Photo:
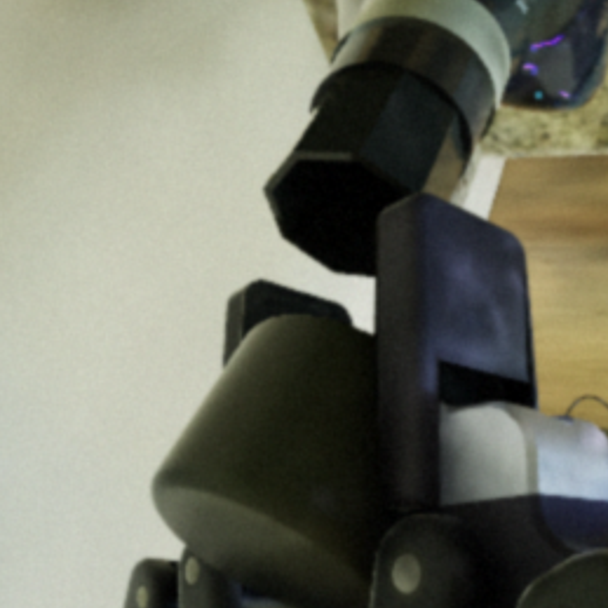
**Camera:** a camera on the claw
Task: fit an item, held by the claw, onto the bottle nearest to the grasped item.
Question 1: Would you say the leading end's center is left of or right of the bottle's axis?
right

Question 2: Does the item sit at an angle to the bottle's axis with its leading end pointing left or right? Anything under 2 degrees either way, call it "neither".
right

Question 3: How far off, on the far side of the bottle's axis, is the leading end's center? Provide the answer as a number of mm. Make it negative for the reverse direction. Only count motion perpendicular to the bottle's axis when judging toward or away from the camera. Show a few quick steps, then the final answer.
Leading end at (346, 399), bottle at (345, 218)
Gap along the axis ≈ 23.9 mm
Pushed straight on, it lands at (398, 273)
Its miss has a component of 27.1 px away from the camera
Scale that way ≈ 4.25 px/mm
Offset = 27.1 / 4.25 = 6.4 mm
Answer: +6.4

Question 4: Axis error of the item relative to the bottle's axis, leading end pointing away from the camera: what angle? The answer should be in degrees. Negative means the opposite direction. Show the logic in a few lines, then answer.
If it were straight, the item would be seen about 62° from end-on
It's seen about 58° from end-on
Its back end leans 62 - 58 = 4° towards the camera, so its leading end points away from the camera
Answer: +4

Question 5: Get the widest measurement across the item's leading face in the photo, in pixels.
237 px

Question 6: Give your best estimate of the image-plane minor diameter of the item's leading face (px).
125 px

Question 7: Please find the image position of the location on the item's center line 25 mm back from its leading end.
(264, 554)

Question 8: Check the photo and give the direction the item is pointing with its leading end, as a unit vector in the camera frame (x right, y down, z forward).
[0.36, -0.65, 0.67]

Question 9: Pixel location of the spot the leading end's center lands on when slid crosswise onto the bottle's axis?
(282, 344)

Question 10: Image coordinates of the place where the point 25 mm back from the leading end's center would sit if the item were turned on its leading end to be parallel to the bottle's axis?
(278, 565)
